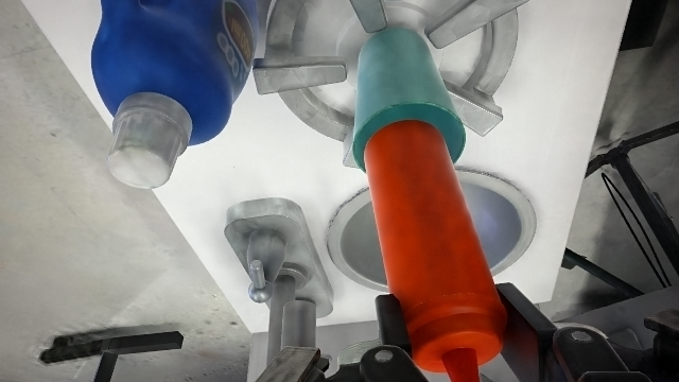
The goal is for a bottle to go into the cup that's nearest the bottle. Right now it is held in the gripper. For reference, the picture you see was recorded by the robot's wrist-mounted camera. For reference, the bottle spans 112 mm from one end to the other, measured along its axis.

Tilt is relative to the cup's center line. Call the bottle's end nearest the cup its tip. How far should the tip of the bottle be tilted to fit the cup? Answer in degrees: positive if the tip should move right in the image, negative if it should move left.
+4°

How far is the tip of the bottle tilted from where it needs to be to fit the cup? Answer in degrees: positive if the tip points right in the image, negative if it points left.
-4°

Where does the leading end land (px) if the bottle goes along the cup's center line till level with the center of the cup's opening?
(403, 147)

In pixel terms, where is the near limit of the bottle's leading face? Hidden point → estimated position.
(398, 119)

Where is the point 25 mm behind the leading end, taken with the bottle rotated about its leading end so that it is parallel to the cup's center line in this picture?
(410, 194)

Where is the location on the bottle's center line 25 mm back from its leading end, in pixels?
(415, 192)

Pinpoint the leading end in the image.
(403, 150)

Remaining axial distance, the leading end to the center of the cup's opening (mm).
2 mm

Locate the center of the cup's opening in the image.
(408, 146)

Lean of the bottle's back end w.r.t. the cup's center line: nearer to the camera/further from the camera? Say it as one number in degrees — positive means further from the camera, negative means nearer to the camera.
-1

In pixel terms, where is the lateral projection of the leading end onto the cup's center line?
(409, 150)
